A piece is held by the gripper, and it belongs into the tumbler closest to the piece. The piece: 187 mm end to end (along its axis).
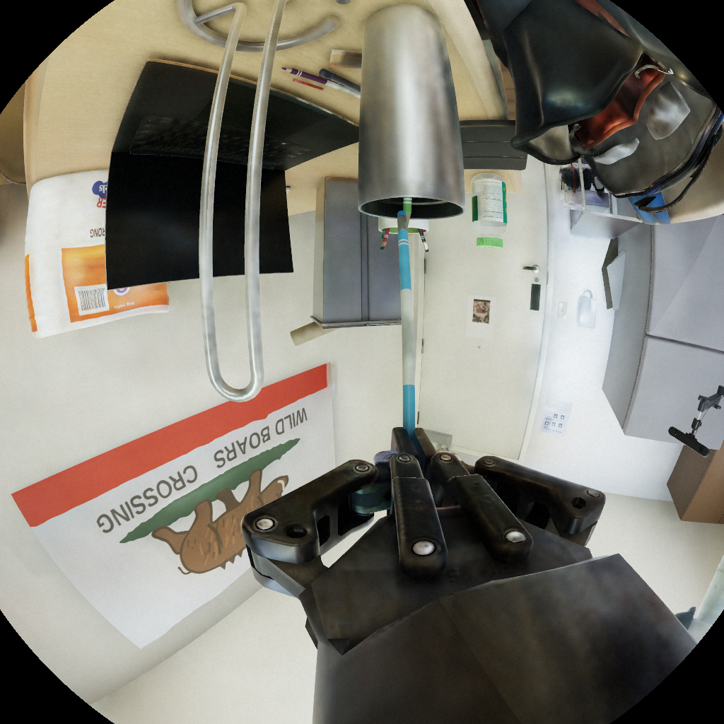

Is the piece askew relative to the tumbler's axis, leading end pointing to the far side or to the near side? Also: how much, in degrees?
32.1° to the far side
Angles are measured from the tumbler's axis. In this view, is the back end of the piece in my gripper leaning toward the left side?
No
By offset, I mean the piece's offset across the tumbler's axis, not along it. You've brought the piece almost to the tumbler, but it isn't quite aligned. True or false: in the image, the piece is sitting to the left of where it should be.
True
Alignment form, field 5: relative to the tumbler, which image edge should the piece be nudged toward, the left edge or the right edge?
Right edge
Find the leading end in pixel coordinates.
[401, 212]
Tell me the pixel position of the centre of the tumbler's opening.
[411, 210]
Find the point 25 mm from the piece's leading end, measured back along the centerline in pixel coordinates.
[403, 237]
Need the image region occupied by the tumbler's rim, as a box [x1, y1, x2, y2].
[360, 197, 462, 219]
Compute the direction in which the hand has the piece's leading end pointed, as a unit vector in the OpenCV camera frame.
[0.02, -0.96, 0.27]
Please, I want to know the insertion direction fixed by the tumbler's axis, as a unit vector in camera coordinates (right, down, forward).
[0.00, -0.96, -0.28]
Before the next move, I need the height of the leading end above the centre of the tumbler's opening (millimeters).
2
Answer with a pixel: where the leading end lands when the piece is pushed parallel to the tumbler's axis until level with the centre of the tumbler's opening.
[401, 209]
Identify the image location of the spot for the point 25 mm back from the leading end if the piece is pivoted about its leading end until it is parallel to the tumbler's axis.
[401, 245]
